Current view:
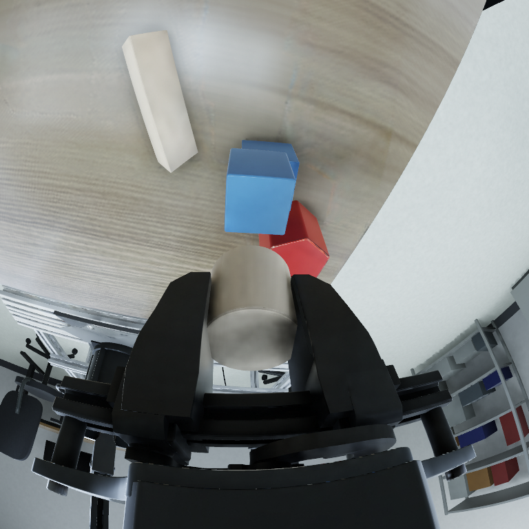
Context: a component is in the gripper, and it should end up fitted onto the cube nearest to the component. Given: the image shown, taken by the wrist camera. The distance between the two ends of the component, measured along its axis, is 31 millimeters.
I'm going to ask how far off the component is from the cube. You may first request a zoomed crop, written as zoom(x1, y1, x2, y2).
zoom(90, 120, 390, 420)
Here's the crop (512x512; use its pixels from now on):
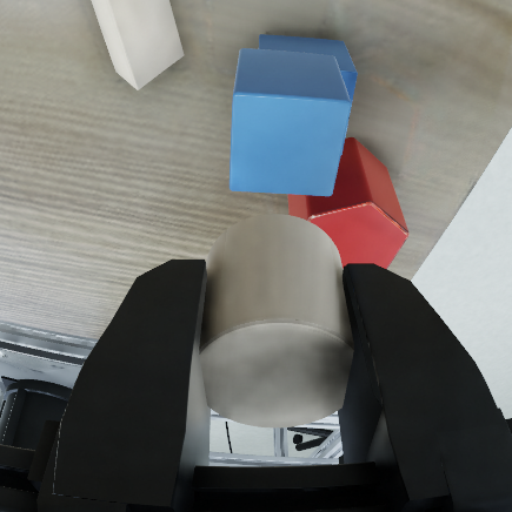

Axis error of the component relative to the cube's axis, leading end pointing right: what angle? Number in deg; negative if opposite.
0

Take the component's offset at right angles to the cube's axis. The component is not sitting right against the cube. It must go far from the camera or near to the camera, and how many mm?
Near to the camera, by 13.1 mm.

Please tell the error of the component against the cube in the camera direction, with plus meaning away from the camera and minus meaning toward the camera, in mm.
+13.1 mm

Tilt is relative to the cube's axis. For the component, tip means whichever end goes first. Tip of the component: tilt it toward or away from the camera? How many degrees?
Toward, 11°

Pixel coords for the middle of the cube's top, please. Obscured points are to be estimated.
x=286, y=149

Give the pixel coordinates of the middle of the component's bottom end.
x=273, y=270

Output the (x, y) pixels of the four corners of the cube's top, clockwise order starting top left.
x=232, y=92, x=353, y=101, x=332, y=198, x=228, y=192

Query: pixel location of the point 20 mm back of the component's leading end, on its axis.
x=275, y=337

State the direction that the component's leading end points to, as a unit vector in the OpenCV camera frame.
[-0.06, -0.57, 0.82]

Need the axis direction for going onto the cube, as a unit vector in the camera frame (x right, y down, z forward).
[-0.06, -0.71, 0.70]

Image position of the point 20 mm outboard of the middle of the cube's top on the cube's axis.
x=290, y=201

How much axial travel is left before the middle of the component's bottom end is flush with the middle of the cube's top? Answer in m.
0.0269 m

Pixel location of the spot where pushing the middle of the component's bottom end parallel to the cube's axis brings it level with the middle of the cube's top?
x=271, y=192

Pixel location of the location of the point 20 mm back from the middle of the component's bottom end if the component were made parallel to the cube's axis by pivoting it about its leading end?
x=276, y=349
